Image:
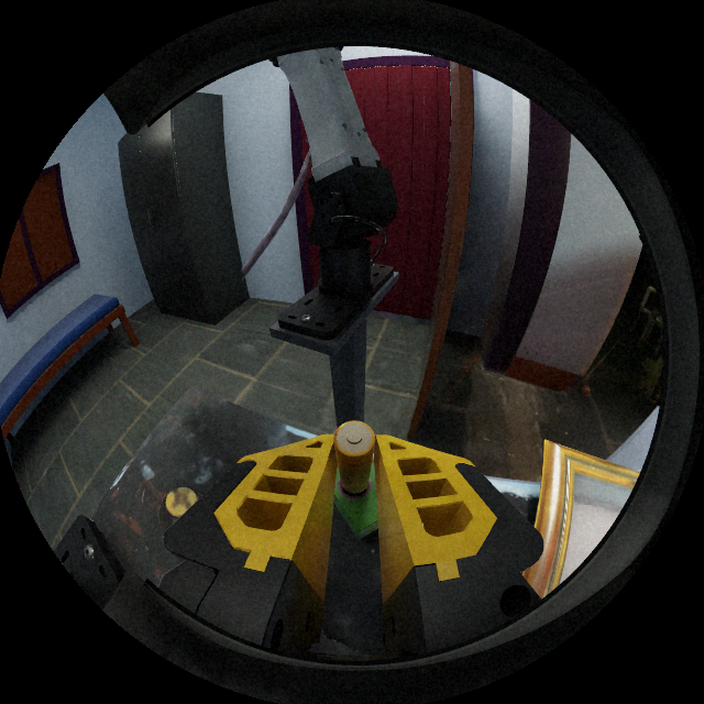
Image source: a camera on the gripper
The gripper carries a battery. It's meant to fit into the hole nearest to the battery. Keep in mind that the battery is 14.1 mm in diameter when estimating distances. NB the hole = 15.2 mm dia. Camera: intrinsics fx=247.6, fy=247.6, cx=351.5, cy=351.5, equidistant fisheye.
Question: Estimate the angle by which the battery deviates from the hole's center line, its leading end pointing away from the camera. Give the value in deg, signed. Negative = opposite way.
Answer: 3
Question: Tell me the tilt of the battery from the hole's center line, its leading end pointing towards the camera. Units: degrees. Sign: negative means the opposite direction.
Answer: -3
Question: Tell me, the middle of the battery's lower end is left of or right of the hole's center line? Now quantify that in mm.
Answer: 0.2 mm right
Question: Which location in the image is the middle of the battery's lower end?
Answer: (355, 480)
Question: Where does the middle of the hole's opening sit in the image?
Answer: (354, 483)
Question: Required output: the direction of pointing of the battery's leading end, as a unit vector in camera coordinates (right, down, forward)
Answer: [0.01, 0.73, 0.68]
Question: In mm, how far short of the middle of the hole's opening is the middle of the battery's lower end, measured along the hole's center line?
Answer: 4.1 mm
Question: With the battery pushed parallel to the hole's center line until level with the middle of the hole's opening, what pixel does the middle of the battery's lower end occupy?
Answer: (355, 483)
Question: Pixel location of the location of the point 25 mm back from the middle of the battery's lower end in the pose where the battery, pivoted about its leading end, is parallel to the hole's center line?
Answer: (354, 460)
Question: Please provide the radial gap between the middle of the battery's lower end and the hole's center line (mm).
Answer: 0.3
